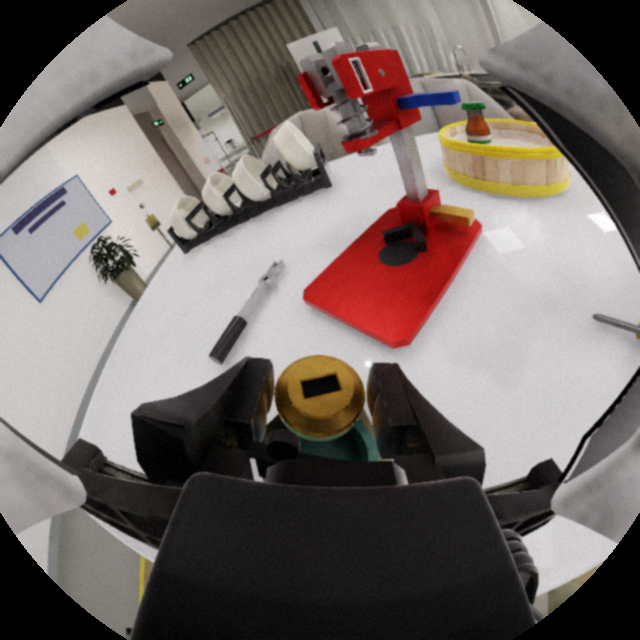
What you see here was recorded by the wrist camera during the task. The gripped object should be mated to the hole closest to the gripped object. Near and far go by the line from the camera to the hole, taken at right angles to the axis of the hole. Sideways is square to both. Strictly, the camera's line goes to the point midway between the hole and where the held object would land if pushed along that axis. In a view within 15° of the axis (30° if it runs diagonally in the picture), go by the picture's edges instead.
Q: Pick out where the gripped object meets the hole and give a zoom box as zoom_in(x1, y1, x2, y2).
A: zoom_in(200, 240, 510, 550)
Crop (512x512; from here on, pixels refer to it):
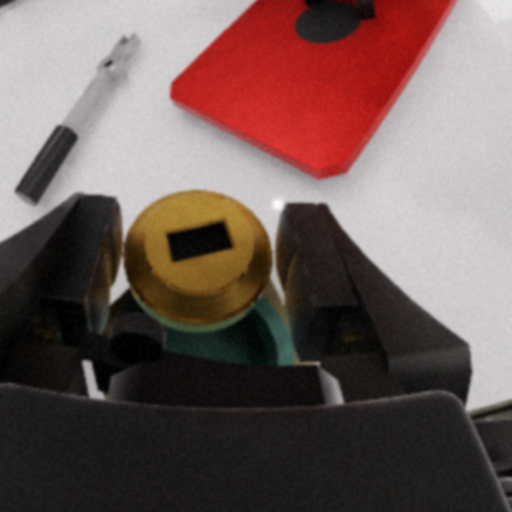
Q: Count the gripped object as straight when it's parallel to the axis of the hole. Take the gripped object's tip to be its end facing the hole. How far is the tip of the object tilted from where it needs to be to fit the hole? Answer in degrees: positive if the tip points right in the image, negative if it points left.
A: +4.3°
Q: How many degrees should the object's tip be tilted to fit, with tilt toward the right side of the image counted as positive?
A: -4.3°
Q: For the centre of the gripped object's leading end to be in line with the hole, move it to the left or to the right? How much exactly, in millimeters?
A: right, 13 mm
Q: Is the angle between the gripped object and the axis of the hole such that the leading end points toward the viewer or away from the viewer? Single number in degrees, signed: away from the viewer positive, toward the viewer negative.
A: 6.1
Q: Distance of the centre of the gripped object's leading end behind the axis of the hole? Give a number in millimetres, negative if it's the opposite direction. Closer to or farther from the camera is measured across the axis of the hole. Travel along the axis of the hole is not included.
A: 24
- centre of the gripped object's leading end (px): (197, 264)
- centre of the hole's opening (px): (203, 355)
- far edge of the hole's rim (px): (229, 293)
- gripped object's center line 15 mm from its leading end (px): (199, 243)
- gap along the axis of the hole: 7 mm
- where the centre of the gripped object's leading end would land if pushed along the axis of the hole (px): (194, 273)
